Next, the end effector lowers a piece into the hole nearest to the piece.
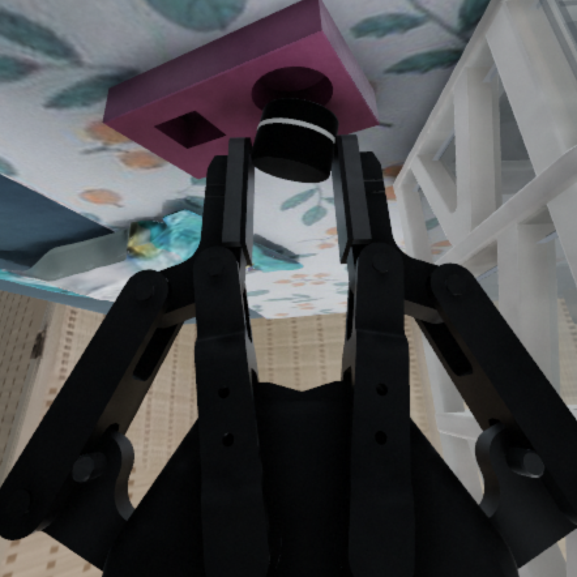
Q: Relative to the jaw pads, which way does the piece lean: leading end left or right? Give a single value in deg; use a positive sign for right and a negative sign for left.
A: 14
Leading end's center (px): (301, 114)
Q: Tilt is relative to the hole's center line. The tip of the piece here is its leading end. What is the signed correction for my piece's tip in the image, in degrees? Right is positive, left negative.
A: -16°
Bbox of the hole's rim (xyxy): [251, 66, 333, 117]
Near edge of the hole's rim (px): (289, 66)
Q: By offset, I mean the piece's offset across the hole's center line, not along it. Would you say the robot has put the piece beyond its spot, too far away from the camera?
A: Yes
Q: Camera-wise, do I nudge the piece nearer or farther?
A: nearer
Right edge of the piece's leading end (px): (339, 121)
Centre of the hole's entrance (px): (292, 94)
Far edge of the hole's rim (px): (294, 117)
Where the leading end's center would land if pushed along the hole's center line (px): (300, 97)
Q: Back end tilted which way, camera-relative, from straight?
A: Away from the camera.
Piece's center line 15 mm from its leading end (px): (292, 154)
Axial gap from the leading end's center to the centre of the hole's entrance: 7.4 mm
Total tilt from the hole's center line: 19°
